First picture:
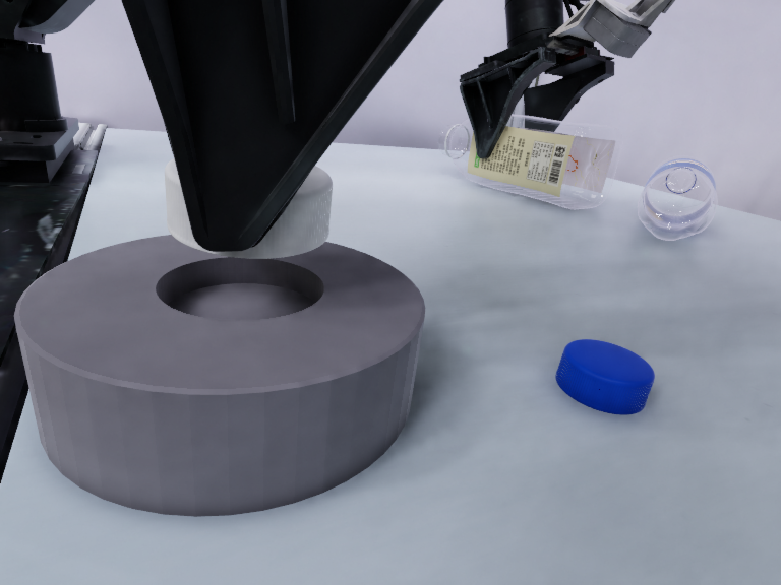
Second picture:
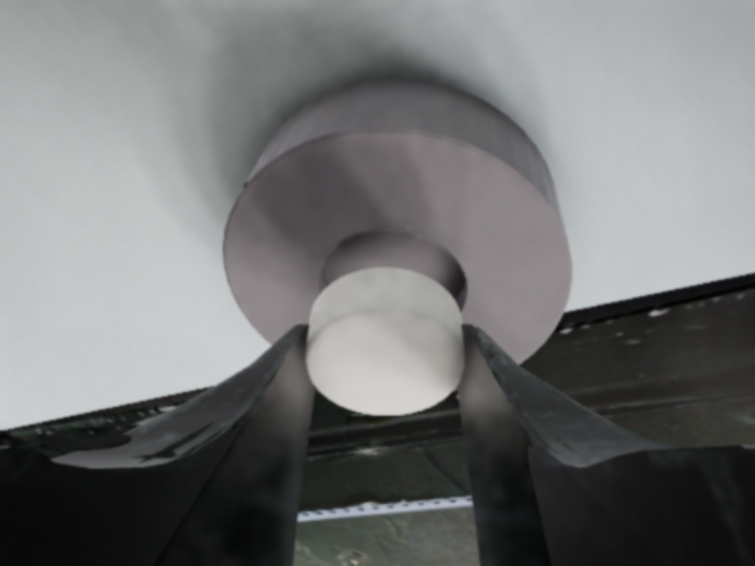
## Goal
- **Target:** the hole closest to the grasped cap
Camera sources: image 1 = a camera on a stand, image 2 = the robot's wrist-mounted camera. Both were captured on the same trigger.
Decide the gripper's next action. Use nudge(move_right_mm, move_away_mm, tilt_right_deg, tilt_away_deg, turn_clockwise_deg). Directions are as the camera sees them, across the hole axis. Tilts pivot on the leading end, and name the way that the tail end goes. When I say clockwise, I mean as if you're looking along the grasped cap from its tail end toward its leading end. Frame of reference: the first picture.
nudge(-2.1, 0.6, -1, 6, 0)
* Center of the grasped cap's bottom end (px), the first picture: (251, 225)
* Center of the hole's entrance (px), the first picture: (244, 284)
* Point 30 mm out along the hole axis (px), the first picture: (243, 181)
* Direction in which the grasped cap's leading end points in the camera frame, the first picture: [-0.15, 0.87, 0.47]
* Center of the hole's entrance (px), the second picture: (391, 290)
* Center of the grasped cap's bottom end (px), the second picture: (385, 326)
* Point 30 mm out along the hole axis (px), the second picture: (380, 364)
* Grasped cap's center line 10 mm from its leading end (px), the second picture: (385, 352)
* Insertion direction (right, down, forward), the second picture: [0.12, -0.66, 0.74]
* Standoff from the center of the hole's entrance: 17.9 mm
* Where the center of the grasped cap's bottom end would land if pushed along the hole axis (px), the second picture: (392, 284)
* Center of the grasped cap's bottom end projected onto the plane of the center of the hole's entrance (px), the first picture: (251, 284)
